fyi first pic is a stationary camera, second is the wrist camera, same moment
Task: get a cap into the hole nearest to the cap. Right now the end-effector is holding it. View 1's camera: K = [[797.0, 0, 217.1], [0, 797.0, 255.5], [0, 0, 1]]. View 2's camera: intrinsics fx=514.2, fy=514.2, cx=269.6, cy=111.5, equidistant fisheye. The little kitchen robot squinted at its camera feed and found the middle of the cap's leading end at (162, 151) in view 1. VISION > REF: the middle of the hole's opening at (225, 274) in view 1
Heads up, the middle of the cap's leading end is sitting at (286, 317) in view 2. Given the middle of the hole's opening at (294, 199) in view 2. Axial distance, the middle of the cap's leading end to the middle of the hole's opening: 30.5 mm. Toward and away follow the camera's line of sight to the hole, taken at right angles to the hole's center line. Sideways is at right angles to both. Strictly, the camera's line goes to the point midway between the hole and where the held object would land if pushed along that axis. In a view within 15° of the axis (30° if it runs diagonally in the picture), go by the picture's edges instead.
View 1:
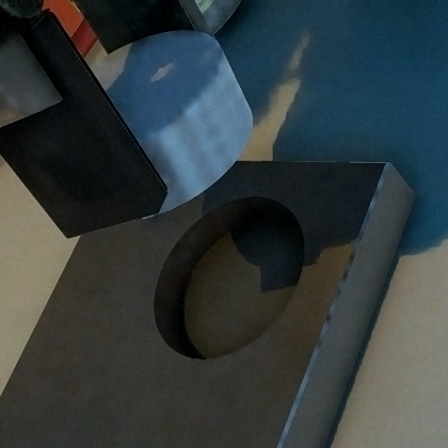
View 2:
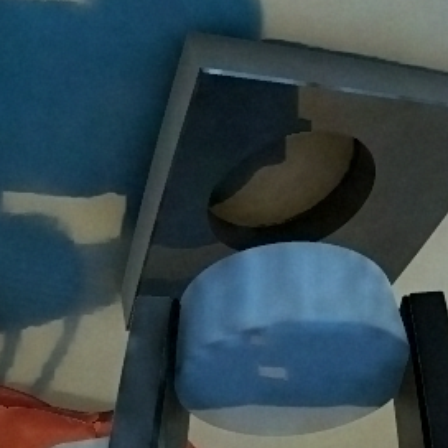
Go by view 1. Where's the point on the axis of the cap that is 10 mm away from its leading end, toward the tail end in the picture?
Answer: (140, 113)
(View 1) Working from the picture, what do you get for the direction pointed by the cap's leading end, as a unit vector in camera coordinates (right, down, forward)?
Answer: [0.40, 0.67, 0.63]
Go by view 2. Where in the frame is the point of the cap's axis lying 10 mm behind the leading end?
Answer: (292, 362)
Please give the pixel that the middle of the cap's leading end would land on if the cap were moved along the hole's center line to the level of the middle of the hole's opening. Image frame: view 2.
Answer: (244, 198)
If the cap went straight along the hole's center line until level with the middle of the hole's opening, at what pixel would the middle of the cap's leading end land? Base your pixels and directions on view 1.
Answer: (245, 226)
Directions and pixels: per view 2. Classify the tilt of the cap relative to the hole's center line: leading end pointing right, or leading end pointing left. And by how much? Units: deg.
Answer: 9 degrees right
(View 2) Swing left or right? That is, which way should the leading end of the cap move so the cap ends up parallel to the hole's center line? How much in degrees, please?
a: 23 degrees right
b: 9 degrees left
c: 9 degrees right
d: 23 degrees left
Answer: b
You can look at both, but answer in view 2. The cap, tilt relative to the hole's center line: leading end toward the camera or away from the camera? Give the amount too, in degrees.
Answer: 12 degrees away
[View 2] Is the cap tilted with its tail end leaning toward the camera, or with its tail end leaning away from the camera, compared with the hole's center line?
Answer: Toward
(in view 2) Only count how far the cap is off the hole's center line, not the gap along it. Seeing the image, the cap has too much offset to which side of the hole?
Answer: The left
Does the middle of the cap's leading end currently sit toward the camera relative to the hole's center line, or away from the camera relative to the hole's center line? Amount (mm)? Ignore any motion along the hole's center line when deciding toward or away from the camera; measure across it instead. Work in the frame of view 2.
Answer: 6.7 mm toward
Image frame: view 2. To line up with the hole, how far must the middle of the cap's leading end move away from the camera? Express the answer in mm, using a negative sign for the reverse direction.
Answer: +6.7
